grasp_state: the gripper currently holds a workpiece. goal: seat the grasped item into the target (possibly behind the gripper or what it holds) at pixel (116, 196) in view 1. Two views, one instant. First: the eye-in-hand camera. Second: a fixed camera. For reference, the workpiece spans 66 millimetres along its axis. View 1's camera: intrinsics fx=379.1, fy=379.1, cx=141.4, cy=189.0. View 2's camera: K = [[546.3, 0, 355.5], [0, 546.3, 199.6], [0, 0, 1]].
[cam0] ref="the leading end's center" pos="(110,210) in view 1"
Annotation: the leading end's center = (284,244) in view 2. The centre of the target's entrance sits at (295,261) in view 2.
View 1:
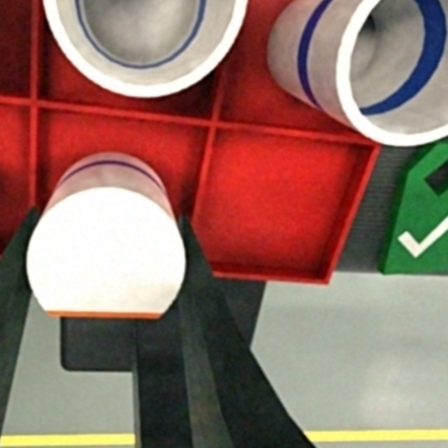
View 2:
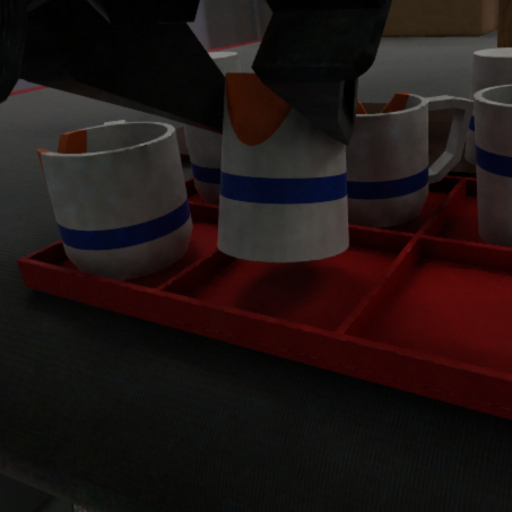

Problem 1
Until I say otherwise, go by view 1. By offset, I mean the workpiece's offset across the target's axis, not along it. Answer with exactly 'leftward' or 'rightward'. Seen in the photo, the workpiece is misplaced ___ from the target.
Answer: leftward
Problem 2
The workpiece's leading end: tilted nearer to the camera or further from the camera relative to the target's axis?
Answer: further
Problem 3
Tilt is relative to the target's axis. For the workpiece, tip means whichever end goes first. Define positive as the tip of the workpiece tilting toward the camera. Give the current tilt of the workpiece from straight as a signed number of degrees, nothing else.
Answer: -12
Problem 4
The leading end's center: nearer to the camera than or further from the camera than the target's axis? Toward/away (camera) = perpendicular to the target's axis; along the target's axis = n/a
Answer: further
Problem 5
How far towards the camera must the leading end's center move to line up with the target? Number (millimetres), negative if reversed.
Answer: 3.0
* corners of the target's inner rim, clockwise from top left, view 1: (36,106), (210,126), (182,269), (33,258)
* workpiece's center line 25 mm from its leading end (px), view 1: (109,225)
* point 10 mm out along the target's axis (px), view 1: (116,205)
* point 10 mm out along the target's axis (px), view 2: (293,239)
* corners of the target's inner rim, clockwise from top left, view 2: (159,290), (269,215), (413,236), (334,332)
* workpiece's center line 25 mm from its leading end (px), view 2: (284,182)
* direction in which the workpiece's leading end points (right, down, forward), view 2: [-0.03, 0.98, 0.18]
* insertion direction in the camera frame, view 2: [0.06, 0.93, 0.37]
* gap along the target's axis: 9.1 mm
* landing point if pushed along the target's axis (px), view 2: (286,264)
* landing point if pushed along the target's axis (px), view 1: (111,201)
